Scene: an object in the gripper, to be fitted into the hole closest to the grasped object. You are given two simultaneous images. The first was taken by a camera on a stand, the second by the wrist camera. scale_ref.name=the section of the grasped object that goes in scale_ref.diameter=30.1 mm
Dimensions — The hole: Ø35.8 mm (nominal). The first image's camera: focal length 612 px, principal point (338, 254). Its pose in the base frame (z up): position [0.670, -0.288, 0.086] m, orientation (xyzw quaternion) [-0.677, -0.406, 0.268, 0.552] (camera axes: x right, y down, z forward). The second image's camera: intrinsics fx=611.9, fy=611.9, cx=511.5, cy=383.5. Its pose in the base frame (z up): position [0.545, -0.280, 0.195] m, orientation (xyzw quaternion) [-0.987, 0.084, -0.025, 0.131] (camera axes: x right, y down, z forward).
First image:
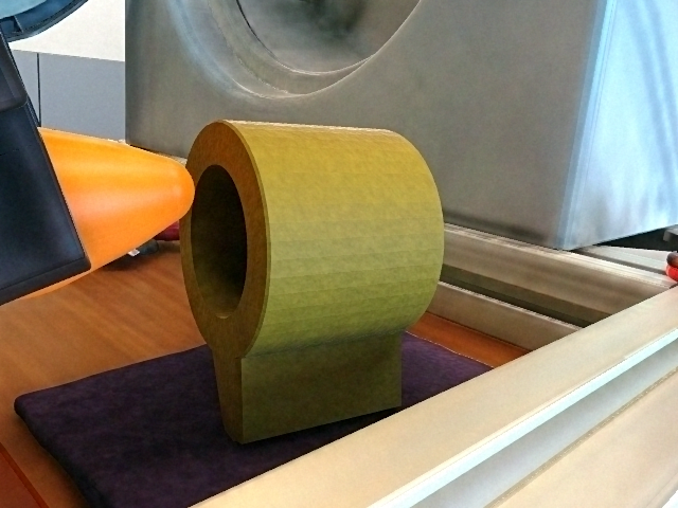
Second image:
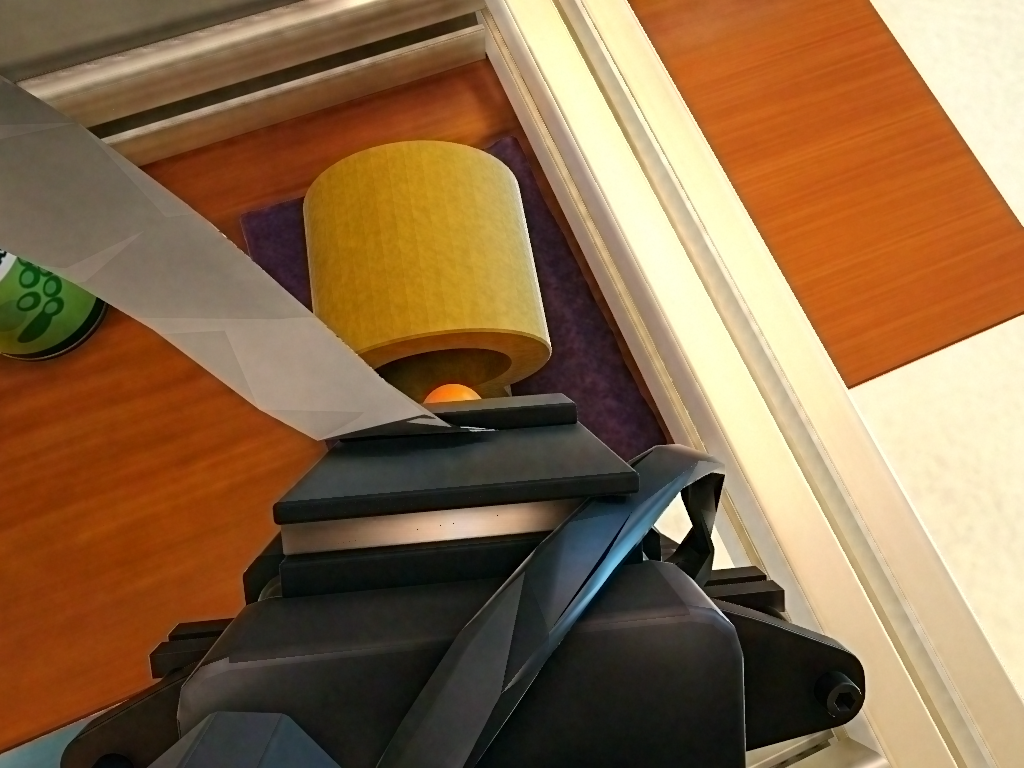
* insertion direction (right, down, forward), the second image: [-0.17, -0.95, 0.26]
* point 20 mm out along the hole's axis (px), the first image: (127, 246)
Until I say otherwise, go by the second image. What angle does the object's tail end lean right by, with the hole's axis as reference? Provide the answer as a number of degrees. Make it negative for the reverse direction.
-1
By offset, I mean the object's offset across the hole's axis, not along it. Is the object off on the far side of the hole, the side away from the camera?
No
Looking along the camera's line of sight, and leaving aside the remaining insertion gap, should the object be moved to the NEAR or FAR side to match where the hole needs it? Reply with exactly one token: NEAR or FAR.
FAR
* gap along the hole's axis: 6.8 mm
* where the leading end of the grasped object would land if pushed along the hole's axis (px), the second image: (444, 355)
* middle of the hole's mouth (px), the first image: (216, 241)
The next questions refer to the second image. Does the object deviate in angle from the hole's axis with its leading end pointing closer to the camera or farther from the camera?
closer
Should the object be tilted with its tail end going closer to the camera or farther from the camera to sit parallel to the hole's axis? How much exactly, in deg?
closer, 9 degrees
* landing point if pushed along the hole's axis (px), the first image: (222, 185)
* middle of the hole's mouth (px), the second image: (439, 374)
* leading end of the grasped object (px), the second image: (449, 384)
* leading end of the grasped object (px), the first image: (192, 185)
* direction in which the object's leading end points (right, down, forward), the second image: [-0.14, -0.99, 0.10]
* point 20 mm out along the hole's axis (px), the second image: (451, 454)
